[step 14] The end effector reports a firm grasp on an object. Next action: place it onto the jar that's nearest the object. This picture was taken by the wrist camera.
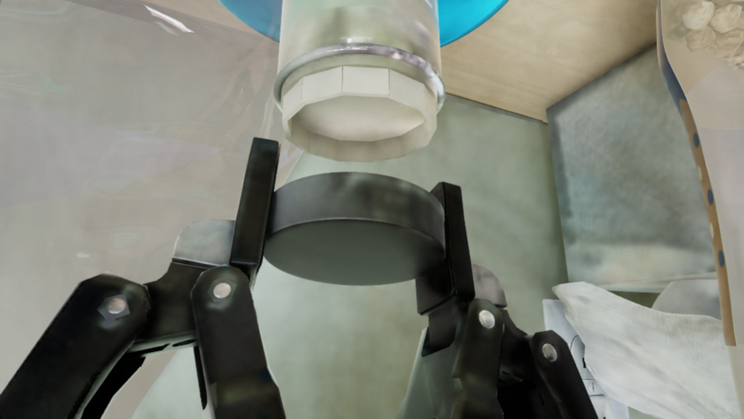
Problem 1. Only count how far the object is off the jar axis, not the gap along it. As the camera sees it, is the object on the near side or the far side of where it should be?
the far side
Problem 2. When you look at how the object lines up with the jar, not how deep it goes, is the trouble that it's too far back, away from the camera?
Yes
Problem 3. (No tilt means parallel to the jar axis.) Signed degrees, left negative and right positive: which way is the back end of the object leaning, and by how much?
-1.6°
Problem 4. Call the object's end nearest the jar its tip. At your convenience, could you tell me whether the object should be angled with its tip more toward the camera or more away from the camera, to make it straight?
Toward
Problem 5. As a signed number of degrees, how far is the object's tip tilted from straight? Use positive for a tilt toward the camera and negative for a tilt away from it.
-10.9°
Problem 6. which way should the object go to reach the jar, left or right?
right
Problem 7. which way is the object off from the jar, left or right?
left
